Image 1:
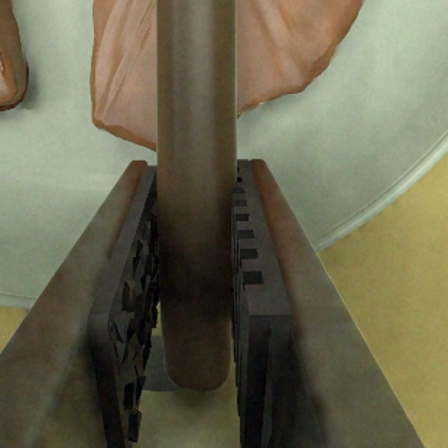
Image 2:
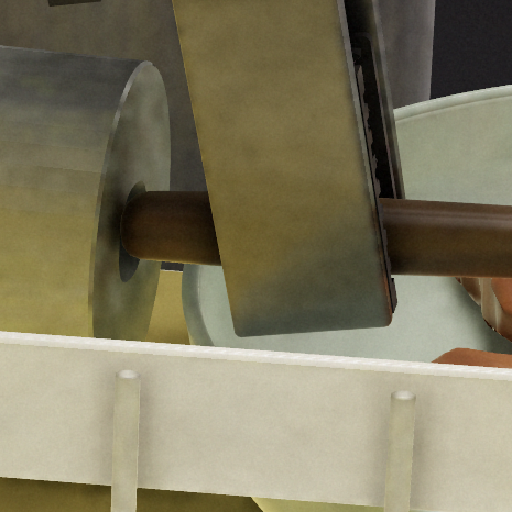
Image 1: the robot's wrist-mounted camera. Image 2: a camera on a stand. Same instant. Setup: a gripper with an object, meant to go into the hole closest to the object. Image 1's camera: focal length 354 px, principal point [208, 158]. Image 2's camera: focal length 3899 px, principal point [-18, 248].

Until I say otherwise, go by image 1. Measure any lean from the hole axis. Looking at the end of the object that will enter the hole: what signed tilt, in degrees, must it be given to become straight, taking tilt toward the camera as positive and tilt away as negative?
4°
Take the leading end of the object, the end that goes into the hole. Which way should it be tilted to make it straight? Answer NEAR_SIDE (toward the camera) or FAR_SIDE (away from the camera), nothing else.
NEAR_SIDE
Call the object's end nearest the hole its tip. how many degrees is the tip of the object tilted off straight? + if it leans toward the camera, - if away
-4°
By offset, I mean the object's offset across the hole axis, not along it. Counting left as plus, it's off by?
-8.0 mm
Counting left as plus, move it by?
8.0 mm
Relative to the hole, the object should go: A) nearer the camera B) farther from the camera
B
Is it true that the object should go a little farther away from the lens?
Yes
